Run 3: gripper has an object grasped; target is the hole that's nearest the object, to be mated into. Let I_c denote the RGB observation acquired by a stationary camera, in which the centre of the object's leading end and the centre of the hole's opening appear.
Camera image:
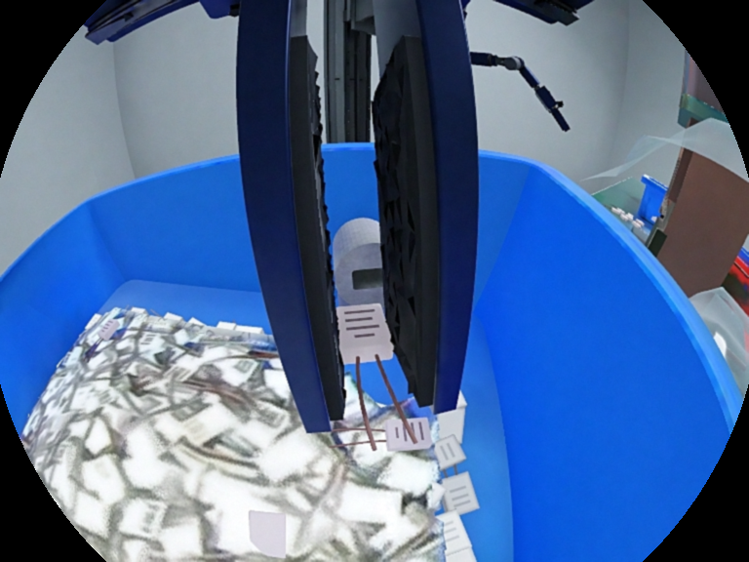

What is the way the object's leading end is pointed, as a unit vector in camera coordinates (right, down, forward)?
[-0.16, -0.48, 0.86]
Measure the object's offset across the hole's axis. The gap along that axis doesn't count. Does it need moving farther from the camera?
Yes.
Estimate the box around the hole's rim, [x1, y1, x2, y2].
[351, 266, 393, 290]
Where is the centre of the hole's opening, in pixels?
x=372, y=278
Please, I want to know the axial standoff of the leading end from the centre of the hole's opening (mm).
21.0 mm
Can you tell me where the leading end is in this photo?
x=358, y=312
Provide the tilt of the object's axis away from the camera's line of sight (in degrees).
36°
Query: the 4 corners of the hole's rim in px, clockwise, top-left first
x=351, y=270, x=393, y=266, x=392, y=286, x=353, y=290
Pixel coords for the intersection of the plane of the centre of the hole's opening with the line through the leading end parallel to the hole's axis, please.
x=350, y=273
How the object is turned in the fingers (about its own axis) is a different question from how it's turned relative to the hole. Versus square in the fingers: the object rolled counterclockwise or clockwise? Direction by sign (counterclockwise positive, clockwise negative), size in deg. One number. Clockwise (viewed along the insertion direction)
-2
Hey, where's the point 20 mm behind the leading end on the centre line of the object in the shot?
x=371, y=376
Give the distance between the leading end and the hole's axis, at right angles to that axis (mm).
7.2 mm
